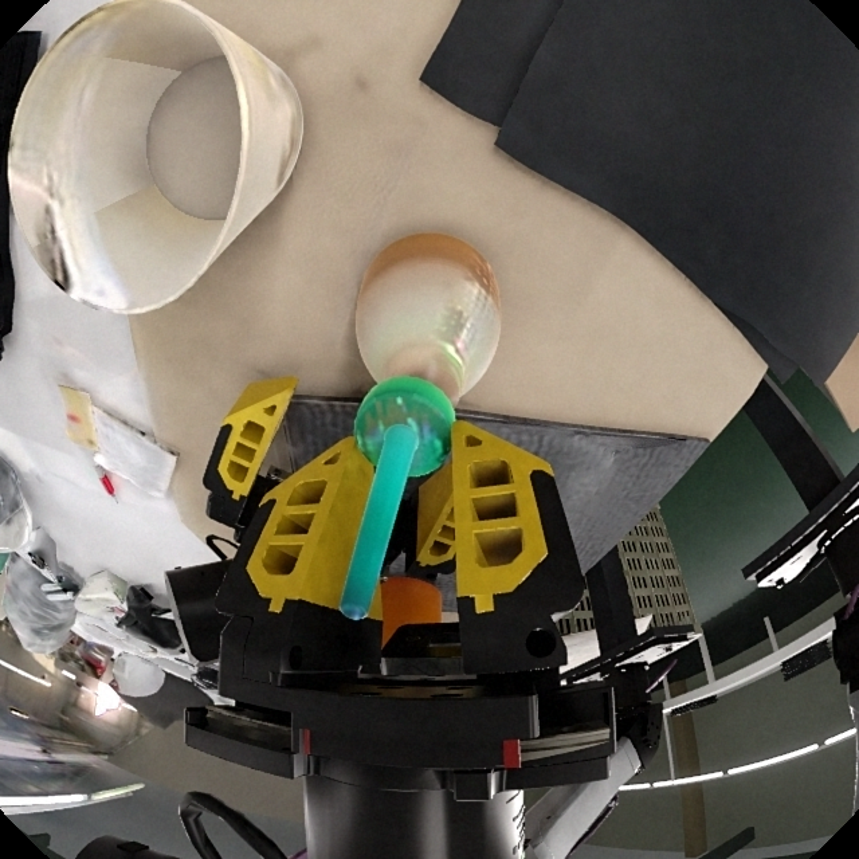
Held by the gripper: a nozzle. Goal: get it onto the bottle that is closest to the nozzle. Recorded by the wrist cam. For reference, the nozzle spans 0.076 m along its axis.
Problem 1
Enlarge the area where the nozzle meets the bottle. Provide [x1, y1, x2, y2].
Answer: [150, 260, 570, 680]
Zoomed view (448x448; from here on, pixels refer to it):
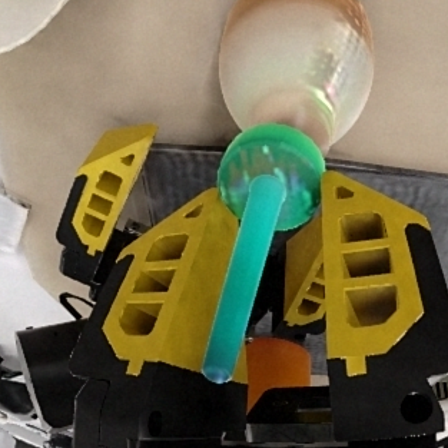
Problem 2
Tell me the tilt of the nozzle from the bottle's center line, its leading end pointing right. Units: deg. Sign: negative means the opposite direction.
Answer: +6
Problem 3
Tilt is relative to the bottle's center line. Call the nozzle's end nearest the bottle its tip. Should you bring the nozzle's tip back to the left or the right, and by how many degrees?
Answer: The left, 6°
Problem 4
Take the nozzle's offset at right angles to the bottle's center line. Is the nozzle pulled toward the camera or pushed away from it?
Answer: pushed
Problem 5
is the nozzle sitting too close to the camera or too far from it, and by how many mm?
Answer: too far from the camera, 6.6 mm
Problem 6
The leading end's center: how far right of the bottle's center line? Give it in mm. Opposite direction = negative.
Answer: -4.6
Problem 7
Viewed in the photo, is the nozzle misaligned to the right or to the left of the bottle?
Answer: Left
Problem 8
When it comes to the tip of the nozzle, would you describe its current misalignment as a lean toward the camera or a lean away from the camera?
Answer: Away
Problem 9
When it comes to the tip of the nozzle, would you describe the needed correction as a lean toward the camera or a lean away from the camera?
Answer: Toward
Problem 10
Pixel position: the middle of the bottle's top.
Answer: (291, 143)
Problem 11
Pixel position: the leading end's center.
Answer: (274, 169)
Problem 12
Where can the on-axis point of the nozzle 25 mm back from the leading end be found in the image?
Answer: (259, 215)
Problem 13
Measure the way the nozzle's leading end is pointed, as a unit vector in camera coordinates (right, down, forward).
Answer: [0.11, -0.50, 0.86]
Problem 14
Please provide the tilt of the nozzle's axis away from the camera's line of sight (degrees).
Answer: 30
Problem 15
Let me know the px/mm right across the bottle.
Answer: 3.2
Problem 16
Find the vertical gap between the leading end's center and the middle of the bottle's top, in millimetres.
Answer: 5.5
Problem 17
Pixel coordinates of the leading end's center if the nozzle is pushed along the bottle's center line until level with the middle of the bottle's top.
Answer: (275, 158)
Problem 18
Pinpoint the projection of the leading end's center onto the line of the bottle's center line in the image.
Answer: (291, 154)
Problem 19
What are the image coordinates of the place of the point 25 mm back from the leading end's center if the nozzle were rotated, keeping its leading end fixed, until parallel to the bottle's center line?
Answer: (269, 230)
